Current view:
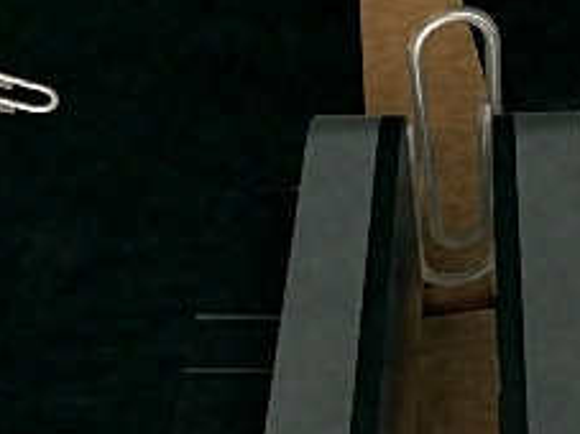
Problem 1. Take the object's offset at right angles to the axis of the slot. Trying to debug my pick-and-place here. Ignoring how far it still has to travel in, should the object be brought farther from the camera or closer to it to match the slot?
Farther

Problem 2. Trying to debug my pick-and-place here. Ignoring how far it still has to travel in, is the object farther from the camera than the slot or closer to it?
Closer

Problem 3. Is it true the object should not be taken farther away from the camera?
No

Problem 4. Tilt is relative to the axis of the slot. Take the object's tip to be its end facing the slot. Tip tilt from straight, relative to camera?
12.0° toward the camera.

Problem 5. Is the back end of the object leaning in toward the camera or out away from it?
away

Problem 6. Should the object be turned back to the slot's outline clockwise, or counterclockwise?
clockwise

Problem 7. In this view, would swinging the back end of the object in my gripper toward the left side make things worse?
Yes

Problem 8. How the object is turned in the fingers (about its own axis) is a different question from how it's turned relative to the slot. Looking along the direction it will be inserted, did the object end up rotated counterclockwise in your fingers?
Yes
